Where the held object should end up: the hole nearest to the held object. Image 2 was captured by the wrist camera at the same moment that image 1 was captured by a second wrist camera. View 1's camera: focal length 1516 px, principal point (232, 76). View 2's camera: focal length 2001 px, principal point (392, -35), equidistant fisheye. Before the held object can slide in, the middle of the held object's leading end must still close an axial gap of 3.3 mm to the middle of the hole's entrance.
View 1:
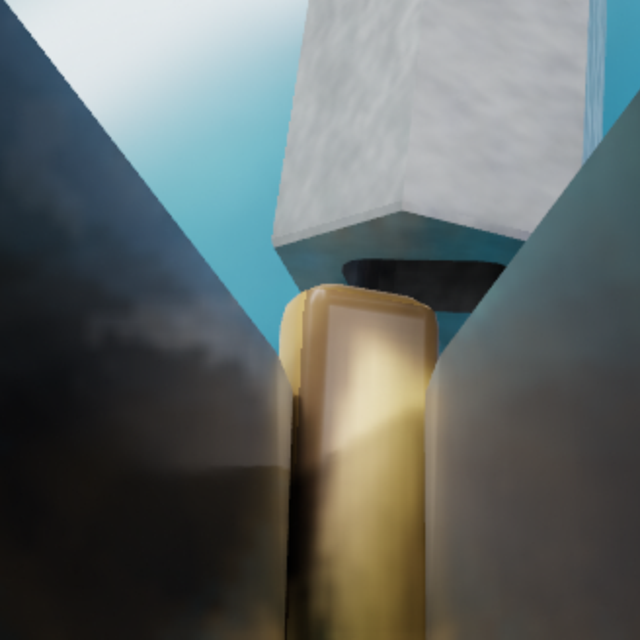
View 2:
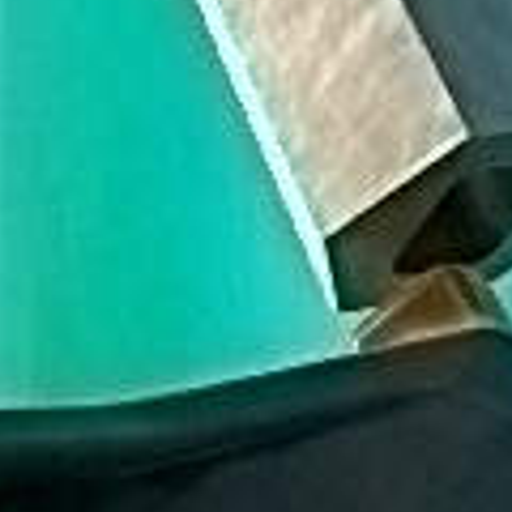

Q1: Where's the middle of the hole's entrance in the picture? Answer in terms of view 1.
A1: (435, 286)

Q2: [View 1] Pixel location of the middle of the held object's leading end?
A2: (360, 300)

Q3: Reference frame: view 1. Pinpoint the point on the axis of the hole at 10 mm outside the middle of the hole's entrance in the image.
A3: (422, 422)

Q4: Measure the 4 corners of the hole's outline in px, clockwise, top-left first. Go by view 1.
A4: (334, 258), (516, 261), (533, 314), (361, 309)

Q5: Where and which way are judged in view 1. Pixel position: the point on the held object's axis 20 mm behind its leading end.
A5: (350, 605)

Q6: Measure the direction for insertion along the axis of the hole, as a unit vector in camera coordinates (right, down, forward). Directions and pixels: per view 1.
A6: [0.15, -0.85, 0.50]

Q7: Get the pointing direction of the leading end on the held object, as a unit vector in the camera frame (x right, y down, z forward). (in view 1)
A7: [0.07, -0.88, 0.46]

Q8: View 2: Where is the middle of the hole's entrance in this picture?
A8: (473, 221)

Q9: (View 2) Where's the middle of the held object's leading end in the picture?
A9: (407, 301)

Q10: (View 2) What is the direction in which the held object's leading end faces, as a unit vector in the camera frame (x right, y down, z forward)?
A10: [-0.47, -0.71, 0.53]

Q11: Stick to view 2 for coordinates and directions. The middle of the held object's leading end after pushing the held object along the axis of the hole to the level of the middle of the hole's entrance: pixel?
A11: (388, 261)

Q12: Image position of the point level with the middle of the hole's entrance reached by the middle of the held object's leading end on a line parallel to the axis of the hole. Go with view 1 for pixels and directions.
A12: (365, 256)

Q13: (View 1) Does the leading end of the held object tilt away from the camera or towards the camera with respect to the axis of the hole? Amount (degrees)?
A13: Towards, 3°

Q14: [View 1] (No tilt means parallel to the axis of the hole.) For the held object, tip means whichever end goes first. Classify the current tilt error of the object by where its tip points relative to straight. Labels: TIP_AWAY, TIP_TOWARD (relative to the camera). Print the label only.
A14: TIP_TOWARD

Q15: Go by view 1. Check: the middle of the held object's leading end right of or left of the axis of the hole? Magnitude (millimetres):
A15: Left, 5.1 mm

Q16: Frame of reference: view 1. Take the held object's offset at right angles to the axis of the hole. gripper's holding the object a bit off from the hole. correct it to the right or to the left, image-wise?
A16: to the right

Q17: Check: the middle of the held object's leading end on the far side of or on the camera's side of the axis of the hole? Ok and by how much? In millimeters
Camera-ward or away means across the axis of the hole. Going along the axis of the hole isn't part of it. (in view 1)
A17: Camera's side, 3.9 mm

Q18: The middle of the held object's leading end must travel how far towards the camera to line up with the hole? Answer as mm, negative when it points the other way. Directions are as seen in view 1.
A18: -3.9

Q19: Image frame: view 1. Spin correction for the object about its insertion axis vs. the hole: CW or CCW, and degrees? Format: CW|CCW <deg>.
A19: CCW 35

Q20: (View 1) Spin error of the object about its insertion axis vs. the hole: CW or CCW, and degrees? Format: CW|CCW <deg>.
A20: CW 35

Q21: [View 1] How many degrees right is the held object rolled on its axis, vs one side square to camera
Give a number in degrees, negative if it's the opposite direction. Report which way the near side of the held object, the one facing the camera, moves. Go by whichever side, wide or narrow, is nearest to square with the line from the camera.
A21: 21

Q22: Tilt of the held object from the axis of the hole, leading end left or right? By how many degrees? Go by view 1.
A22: Left, 5°

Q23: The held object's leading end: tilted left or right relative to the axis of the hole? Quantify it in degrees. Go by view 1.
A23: Left, 5°
